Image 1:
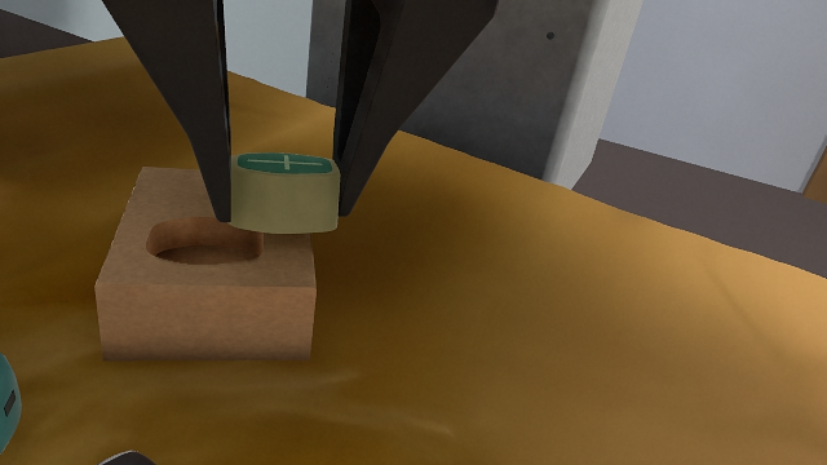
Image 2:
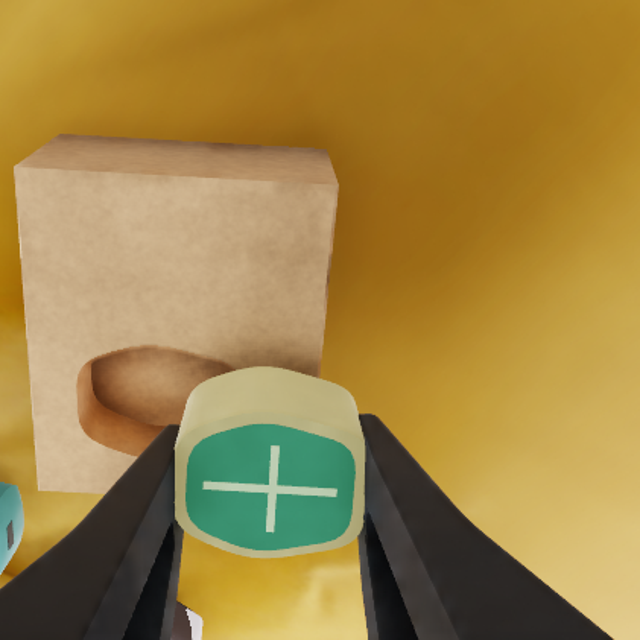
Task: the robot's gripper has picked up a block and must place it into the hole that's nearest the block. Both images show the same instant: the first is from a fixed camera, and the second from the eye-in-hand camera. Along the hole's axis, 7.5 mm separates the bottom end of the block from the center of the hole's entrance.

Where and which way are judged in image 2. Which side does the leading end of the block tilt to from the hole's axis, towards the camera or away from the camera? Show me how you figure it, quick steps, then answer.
If it were straight, the block would be seen about 39° from end-on
It's seen about 29° from end-on
Its rear end leans 39 - 29 = 10° towards the camera, so its leading end points away from the camera
Answer: away
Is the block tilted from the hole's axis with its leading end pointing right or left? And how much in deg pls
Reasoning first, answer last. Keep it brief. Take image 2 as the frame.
Leading end at (269, 433)
10 mm back along its center line: (269, 465)
If it were straight, that would be at (269, 475)
The difference has a component of 1.5 px left
At about 6.24 px/mm, that's 1.5 / 6.24 = 0.2 mm
Its rear end leans asin(0.2 / 10) = 1° that way, so its leading end points right
Answer: right, 1°
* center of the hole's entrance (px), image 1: (206, 239)
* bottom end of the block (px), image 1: (282, 218)
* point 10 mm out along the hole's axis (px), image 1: (206, 208)
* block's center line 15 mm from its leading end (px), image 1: (285, 166)
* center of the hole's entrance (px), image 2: (159, 404)
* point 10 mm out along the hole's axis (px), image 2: (150, 441)
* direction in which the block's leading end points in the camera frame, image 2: [0.01, -0.15, 0.99]
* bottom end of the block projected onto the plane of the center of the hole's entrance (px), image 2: (269, 406)
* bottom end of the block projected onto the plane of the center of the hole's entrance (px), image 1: (281, 240)
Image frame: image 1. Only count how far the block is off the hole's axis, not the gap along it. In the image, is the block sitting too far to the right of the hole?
Yes
